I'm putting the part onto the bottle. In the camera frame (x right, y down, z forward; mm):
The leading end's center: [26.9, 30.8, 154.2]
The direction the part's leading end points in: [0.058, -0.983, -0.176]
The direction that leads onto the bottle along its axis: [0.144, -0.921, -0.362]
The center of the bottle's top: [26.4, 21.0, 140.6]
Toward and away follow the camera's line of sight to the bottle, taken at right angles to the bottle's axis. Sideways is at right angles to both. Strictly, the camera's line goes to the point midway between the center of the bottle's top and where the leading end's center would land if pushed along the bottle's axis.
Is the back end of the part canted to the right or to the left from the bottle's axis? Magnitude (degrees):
right, 8°
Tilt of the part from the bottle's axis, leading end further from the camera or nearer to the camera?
further
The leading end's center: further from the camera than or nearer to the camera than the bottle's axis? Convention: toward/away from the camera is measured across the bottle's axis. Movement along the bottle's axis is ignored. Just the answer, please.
further
